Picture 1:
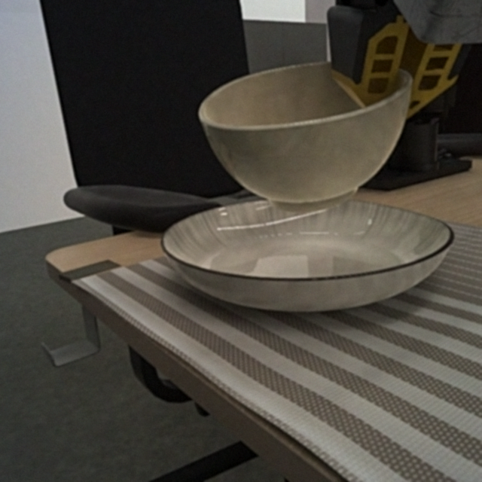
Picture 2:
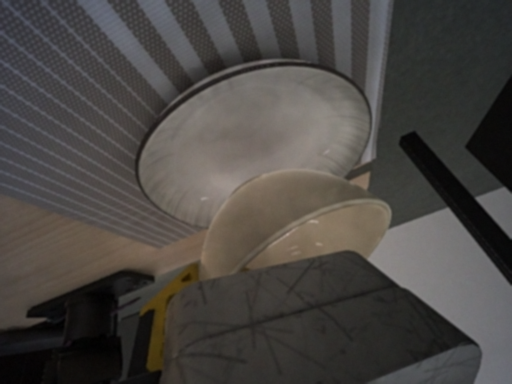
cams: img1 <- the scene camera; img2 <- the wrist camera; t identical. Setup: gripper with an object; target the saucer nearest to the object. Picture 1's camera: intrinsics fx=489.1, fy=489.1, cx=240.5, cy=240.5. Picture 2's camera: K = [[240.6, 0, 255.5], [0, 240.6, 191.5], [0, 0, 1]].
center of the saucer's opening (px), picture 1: [301, 229]
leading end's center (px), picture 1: [311, 192]
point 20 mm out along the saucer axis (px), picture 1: [301, 199]
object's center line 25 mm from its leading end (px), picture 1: [307, 156]
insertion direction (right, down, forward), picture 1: [0.06, 0.96, 0.29]
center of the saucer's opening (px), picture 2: [261, 174]
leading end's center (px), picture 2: [257, 203]
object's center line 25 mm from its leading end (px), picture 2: [273, 226]
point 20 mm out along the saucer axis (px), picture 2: [267, 194]
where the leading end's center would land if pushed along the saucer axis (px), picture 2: [250, 179]
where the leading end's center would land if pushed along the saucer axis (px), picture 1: [312, 226]
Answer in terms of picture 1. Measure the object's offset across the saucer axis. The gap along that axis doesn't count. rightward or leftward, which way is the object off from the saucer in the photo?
rightward
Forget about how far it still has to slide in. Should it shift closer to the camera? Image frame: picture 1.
Yes
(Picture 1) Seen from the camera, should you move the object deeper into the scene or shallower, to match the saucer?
Shallower
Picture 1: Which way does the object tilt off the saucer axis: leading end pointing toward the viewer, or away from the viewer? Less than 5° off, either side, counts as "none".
away
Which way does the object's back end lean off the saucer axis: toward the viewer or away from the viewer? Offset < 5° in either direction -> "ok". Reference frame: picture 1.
toward
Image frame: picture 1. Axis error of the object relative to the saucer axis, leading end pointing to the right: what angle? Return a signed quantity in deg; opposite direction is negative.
6
